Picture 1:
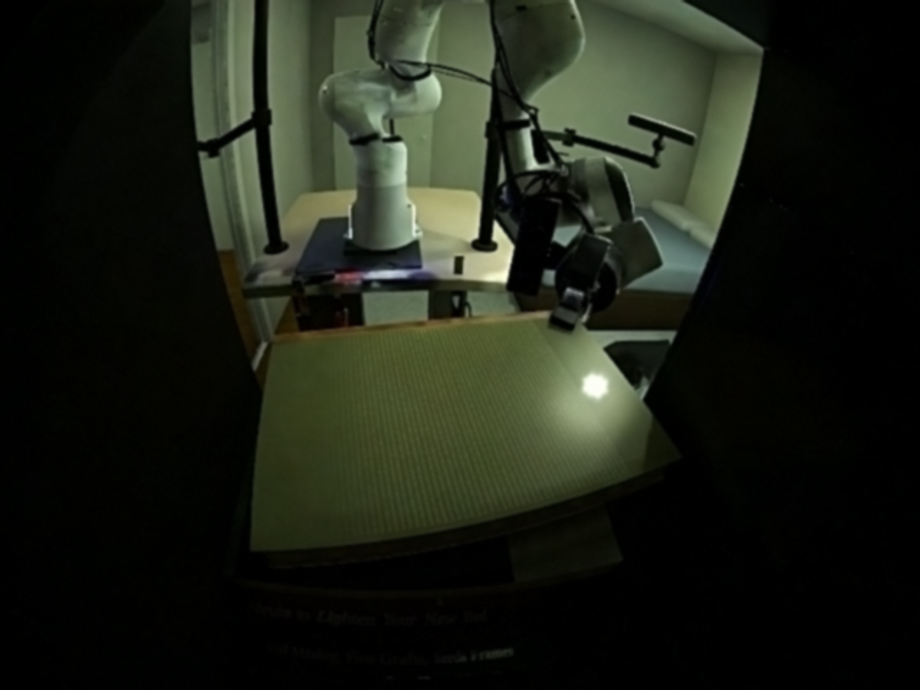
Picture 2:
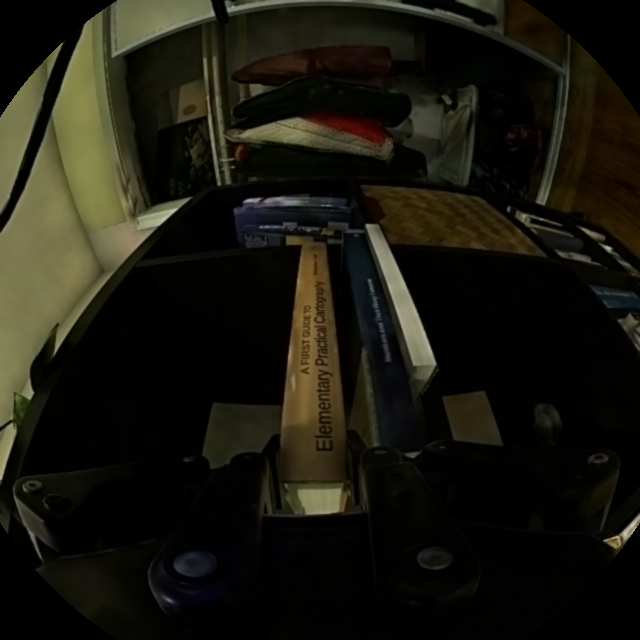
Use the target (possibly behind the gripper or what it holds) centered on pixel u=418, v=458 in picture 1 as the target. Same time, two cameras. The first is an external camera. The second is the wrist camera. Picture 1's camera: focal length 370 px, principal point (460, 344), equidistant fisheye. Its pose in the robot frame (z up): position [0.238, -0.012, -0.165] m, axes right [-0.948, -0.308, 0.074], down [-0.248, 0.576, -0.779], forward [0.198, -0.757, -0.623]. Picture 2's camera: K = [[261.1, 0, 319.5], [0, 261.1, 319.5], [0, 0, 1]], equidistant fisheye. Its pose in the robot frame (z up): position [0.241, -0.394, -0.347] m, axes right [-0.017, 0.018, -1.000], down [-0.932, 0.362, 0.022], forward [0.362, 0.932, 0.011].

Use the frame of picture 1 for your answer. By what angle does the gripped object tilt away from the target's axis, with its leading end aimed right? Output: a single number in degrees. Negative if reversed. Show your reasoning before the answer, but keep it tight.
Leading end at (457, 423)
20 mm back along its center line: (459, 403)
If it were straight, that would be at (459, 402)
The difference has a component of 0.5 px right
At about 1.61 px/mm, that's 0.5 / 1.61 = 0.3 mm
Its tail end leans asin(0.3 / 20) = 1° that way, so its leading end points left
Answer: -1
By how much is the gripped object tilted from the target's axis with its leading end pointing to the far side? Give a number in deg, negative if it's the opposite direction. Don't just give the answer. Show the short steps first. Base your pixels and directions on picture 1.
Leading end at (457, 423)
20 mm back along its center line: (459, 403)
If it were straight, that would be at (459, 402)
The difference has a component of 0.1 px to the near side
At about 1.19 px/mm, that's 0.1 / 1.19 = 0.1 mm
Its tail end leans asin(0.1 / 20) = 0° that way
Answer: 0
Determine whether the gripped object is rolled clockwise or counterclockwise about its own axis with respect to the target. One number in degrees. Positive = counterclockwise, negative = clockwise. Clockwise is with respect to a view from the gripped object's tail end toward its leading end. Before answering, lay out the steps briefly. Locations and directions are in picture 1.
Across its leading end, its midline runs from (272, 445) to (607, 395)
Matched to the target, that would run from (276, 421) to (618, 414)
So it's rolled about 9° counterclockwise
Answer: 9
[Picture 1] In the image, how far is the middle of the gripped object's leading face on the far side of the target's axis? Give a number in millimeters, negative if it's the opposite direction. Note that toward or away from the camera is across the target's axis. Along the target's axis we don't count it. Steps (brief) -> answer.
Picture 1: leading end at (457, 423), target at (418, 458)
Picture 2: leading end at (333, 378), target at (347, 364)
Let g be the gap along the axis, d the offset away from picture 1's camera, and s the offset to the right in picture 1
s ≈ 24.5 mm
In picture 1 it looks 22.9 mm out along the axis: 0.55 g + 0.83 d - 0.07 s = 22.9
In picture 2 it looks 13.4 mm out along the axis: 1.0 g - 0.08 d - 0.04 s = 13.4
Solving: g = 15.9 mm, d = 19.1 mm
Answer: 19.1
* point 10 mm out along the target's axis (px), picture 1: (417, 450)
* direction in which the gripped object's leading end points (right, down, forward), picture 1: [-0.09, 0.77, 0.63]
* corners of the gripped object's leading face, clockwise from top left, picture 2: (326, 242), (350, 479), (338, 534), (328, 353)
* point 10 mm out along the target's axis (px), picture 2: (337, 365)
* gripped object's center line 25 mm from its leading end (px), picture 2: (304, 379)
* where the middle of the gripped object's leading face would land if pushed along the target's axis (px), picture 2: (351, 378)
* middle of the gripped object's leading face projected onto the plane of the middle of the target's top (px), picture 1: (455, 437)
